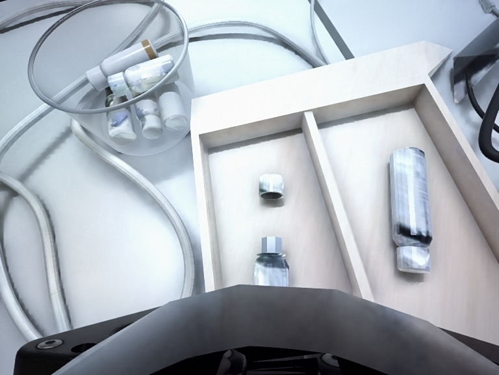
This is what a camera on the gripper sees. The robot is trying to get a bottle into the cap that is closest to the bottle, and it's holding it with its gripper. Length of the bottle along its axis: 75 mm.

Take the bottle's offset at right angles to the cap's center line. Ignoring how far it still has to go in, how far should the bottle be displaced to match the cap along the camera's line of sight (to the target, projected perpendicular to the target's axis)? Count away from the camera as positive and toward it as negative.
+9.0 mm

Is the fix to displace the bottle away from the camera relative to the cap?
Yes

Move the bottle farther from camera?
Yes
